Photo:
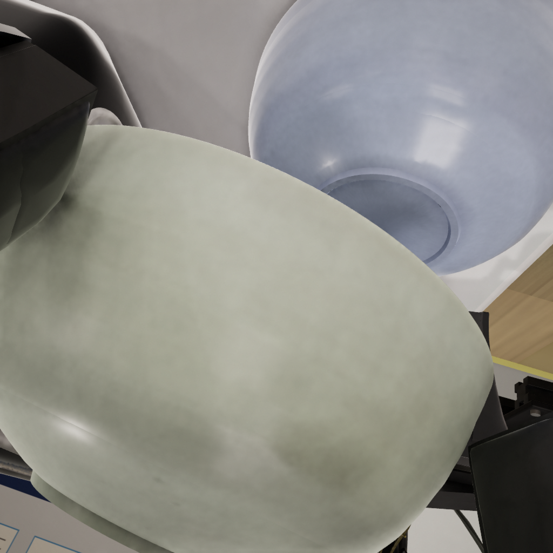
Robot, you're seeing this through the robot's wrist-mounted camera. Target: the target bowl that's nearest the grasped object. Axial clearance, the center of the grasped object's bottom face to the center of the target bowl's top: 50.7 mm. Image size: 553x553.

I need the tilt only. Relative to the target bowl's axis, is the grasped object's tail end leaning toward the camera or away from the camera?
Away

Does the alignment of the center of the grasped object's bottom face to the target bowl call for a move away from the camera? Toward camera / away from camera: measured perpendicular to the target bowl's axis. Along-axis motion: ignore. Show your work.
Leading end at (244, 315), target bowl at (378, 230)
Gap along the axis ≈ 50.7 mm
Pushed straight on, it lands at (291, 193)
Its miss has a component of 12.7 px toward the camera
Scale that way ≈ 1.91 px/mm
Offset = 12.7 / 1.91 = 6.6 mm
Answer: Yes

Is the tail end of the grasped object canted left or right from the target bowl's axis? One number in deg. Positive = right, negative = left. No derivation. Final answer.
-7

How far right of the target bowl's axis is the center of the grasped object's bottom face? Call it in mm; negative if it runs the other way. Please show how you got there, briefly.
Leading end at (244, 315), target bowl at (378, 230)
Gap along the axis ≈ 50.7 mm
Pushed straight on, it lands at (291, 193)
Its miss has a component of 94.3 px left
Scale that way ≈ 2.8 px/mm
Offset = 94.3 / 2.8 = 33.7 mm
Answer: -33.7
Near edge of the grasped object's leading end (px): (235, 144)
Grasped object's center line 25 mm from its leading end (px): (203, 395)
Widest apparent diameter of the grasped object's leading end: 510 px
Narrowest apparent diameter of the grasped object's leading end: 204 px
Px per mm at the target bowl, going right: 2.8
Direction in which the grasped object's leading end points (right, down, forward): [0.40, -0.80, 0.45]
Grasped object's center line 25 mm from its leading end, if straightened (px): (213, 397)
